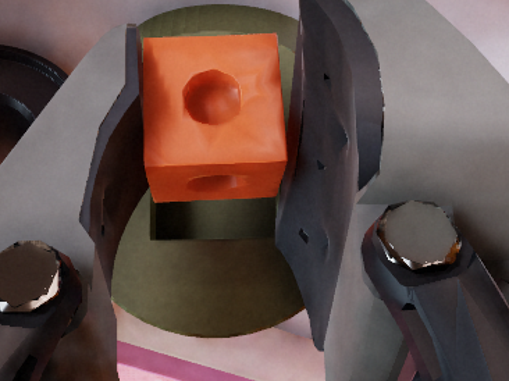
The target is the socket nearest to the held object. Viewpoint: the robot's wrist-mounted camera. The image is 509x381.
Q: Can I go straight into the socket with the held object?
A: No. Tilt the held object's tail end 5° toward the bottom of the picture, pivoting on its leading end. Shift the held object 2.4 mm toward the bottom of the picture. Then push it straight in.
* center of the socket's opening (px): [214, 173]
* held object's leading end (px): [212, 141]
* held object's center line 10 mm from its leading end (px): [212, 120]
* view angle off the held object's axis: 19°
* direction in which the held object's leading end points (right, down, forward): [-0.02, 0.40, 0.92]
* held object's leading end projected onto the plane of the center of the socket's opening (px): [214, 160]
